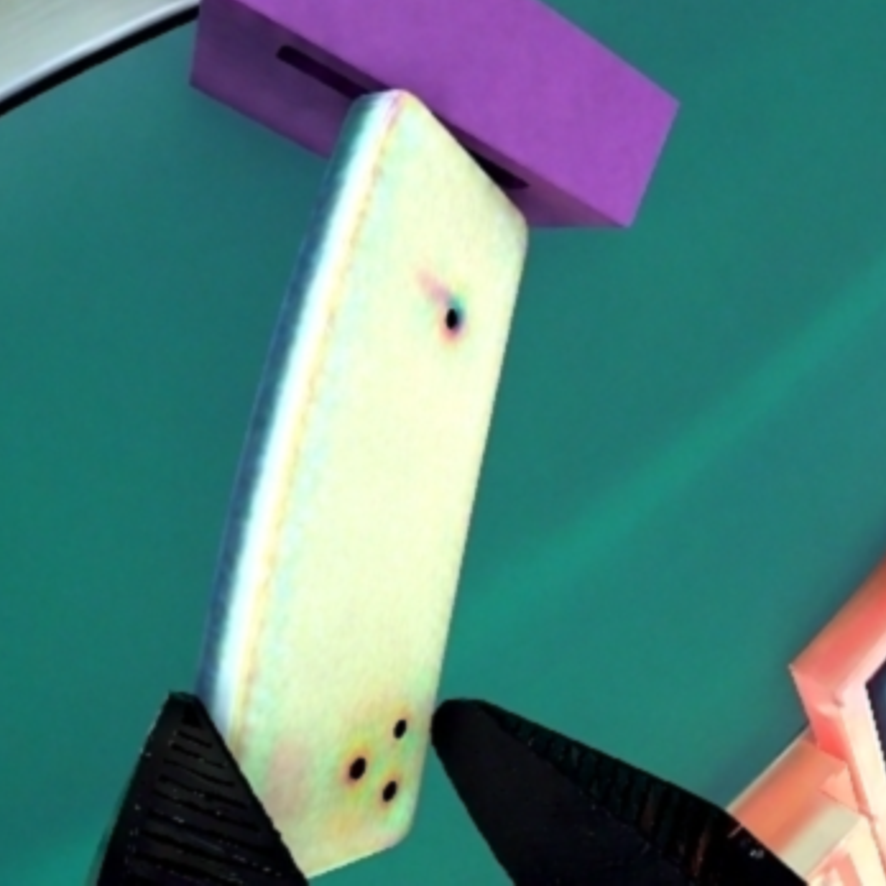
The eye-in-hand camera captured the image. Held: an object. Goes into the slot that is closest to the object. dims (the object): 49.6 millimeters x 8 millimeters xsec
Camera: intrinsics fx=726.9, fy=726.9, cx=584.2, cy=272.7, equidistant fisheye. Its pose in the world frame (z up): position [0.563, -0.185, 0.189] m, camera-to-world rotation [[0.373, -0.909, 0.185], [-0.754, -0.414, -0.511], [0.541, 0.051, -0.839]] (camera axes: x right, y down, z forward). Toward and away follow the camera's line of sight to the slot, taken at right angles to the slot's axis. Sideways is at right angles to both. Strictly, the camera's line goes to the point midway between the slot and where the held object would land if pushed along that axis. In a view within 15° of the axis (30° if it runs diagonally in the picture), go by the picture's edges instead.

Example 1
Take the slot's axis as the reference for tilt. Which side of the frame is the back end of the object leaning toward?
Right
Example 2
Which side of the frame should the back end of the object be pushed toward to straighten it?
Left
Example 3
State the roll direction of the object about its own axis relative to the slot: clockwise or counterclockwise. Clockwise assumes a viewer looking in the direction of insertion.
clockwise
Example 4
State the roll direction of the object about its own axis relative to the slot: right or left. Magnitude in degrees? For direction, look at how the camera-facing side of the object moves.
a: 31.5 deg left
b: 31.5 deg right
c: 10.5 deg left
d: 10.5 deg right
b
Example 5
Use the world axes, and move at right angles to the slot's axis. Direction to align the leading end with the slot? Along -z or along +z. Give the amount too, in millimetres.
-z, 4.5 mm
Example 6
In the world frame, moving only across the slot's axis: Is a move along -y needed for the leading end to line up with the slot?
no
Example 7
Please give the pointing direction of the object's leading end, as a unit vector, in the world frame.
[0.96, 0.07, -0.25]
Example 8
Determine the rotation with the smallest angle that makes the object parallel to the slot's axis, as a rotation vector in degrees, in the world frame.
[0, -15, -4]
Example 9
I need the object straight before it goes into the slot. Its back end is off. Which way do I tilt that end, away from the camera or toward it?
Away from the camera.
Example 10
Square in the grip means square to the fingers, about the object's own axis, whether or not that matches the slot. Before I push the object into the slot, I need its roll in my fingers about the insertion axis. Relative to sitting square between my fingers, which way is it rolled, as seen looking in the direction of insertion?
Clockwise
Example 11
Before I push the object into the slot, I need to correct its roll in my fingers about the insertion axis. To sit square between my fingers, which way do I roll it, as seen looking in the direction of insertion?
Counterclockwise
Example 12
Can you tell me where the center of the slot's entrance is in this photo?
(405, 121)
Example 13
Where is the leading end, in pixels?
(458, 159)
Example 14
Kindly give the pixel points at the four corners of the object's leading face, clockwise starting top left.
(368, 86), (408, 80), (531, 218), (496, 218)
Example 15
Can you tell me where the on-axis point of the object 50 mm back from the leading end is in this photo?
(385, 443)
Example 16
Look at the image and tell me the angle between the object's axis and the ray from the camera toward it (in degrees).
62.6 deg
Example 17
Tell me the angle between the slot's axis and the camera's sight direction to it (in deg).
74.2 deg
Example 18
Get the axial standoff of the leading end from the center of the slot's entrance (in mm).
2.5 mm
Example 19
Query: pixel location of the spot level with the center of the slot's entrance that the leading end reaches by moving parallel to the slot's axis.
(464, 147)
